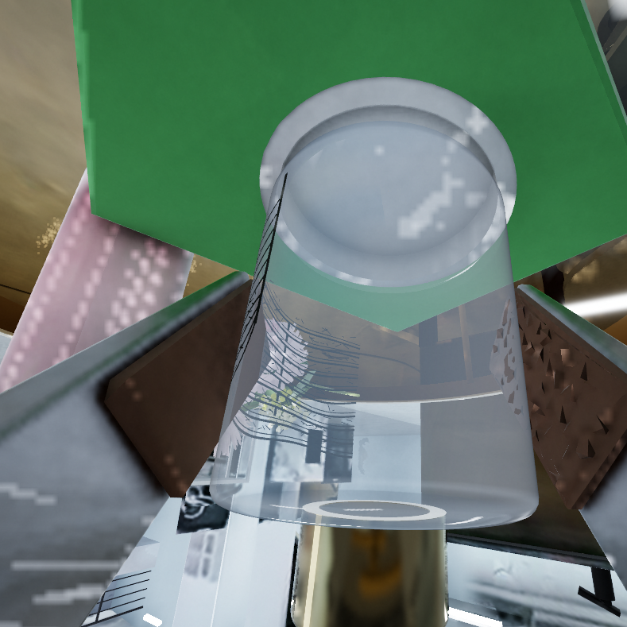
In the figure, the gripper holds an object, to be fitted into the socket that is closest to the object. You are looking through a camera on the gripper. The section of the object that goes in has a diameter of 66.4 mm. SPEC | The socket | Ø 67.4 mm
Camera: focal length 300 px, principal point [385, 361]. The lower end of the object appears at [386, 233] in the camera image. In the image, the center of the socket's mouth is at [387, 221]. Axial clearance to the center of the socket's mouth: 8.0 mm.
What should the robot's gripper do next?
Shift the object 4 mm to the far side. Then push it straight in.
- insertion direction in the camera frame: [0.03, -0.95, 0.31]
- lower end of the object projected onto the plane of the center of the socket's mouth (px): [387, 212]
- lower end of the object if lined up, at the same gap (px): [386, 241]
